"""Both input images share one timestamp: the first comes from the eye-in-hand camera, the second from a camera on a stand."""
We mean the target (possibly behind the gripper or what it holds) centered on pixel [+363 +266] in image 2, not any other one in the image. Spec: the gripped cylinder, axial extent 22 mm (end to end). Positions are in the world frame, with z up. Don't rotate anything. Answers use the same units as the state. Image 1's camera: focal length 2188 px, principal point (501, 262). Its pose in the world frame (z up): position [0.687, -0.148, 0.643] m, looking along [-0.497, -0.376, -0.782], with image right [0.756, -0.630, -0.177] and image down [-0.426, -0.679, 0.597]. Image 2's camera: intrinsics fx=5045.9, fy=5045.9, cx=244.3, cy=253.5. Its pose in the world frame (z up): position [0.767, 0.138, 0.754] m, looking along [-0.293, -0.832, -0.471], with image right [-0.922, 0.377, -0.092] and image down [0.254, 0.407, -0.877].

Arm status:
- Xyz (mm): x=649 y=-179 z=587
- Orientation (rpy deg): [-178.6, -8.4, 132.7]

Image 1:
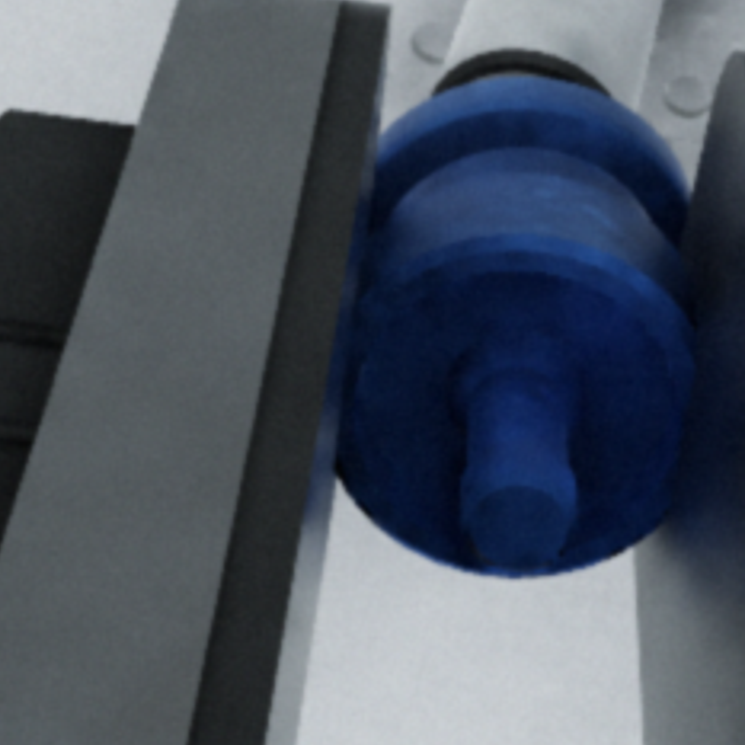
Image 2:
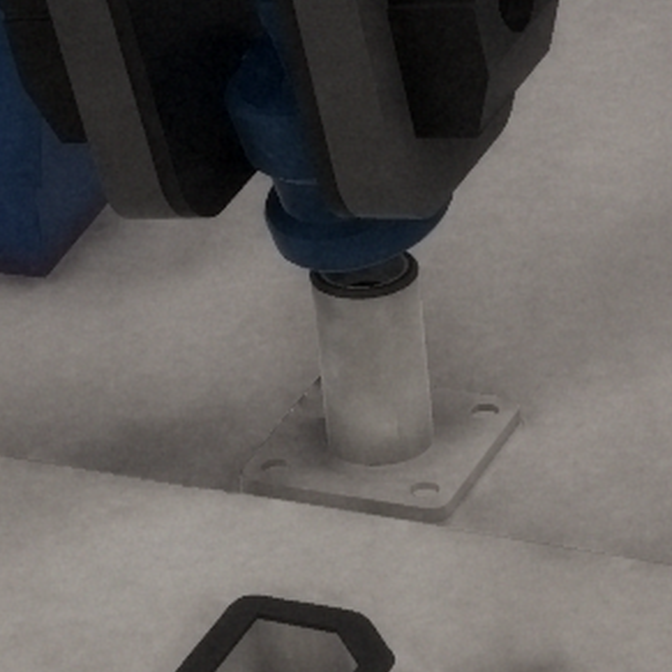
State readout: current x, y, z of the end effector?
x=649 y=-179 z=587
